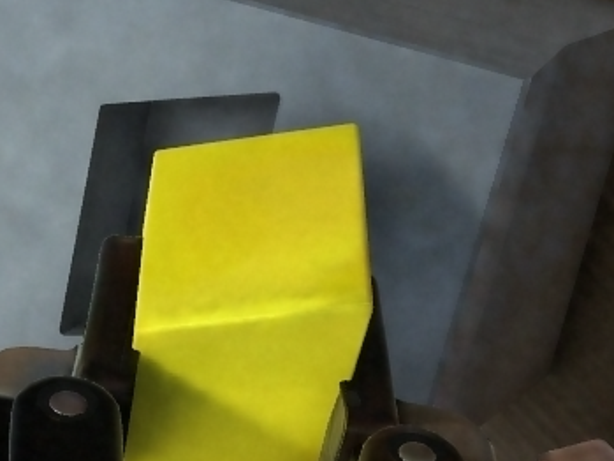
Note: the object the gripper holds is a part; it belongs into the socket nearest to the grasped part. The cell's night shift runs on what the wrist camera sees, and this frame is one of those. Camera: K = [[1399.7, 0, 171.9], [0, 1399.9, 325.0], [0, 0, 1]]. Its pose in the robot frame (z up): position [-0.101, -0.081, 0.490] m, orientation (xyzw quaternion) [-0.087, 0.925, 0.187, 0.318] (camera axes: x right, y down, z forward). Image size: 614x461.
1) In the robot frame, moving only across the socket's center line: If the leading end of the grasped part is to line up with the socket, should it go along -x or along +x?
+x

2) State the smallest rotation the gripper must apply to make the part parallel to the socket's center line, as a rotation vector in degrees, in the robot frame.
[22, 18, 8]

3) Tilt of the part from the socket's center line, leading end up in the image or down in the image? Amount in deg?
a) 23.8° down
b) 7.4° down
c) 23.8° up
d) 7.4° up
c

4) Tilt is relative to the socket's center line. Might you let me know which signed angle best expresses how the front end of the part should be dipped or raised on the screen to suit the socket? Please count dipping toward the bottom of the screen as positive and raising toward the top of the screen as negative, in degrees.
+23.8°

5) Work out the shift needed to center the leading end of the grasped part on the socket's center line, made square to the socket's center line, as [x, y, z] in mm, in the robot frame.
[16.1, 2.5, 5.0]

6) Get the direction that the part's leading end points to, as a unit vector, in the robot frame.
[0.55, -0.32, -0.78]
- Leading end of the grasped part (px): (233, 246)
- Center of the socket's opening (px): (163, 220)
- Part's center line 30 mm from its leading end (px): (224, 390)
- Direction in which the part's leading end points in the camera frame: [0.07, -0.67, 0.74]
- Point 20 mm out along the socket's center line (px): (112, 251)
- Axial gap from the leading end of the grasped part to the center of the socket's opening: 15 mm
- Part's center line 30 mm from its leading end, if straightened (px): (155, 302)
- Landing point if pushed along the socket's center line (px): (265, 223)
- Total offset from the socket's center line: 17 mm
